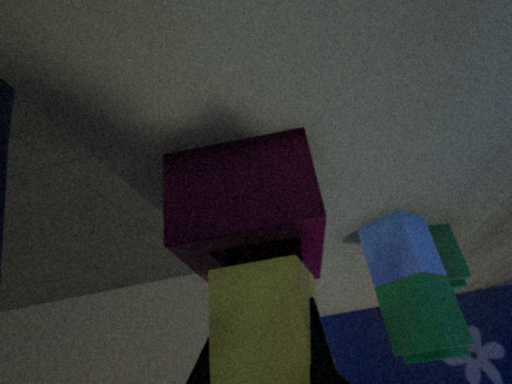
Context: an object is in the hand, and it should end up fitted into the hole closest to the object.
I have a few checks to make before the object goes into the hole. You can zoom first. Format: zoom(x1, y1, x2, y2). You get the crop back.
zoom(100, 114, 370, 384)
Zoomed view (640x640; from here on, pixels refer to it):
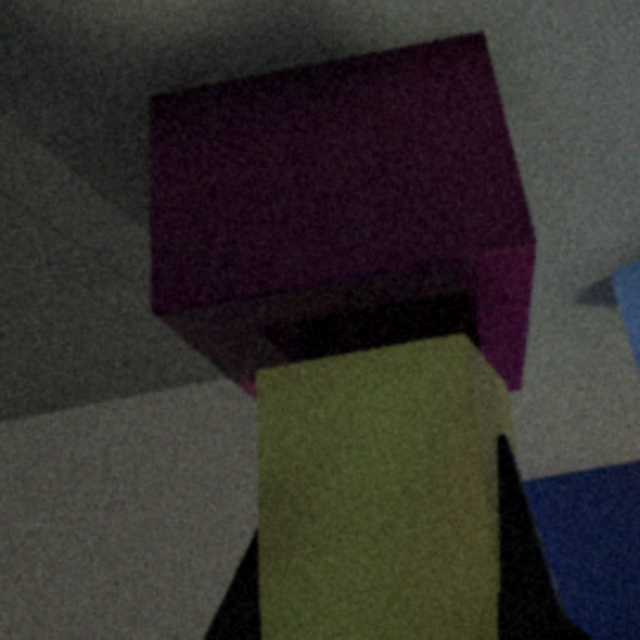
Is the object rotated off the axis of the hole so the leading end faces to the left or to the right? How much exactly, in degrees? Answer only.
3.1° right
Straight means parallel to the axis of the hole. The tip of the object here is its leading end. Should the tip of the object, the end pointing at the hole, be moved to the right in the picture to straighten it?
No
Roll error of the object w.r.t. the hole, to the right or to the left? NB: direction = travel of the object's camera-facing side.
Left
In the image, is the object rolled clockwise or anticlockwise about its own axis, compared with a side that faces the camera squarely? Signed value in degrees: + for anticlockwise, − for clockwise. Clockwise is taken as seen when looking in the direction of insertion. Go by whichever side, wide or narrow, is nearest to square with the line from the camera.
16.4
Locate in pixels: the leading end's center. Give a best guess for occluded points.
[390, 377]
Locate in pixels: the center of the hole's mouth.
[379, 339]
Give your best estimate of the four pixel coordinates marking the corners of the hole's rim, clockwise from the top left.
[257, 326], [475, 288], [479, 350], [303, 380]
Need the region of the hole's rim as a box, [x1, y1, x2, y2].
[257, 288, 479, 380]
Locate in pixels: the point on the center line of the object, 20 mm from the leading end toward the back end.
[402, 511]
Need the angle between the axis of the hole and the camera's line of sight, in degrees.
72.5
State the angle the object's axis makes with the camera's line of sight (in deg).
74.9
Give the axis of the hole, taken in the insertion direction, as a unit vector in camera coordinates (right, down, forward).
[-0.13, -0.87, 0.47]
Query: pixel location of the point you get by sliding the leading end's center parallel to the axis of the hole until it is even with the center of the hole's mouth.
[384, 334]
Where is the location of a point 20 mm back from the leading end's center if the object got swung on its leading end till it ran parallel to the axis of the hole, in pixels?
[409, 510]
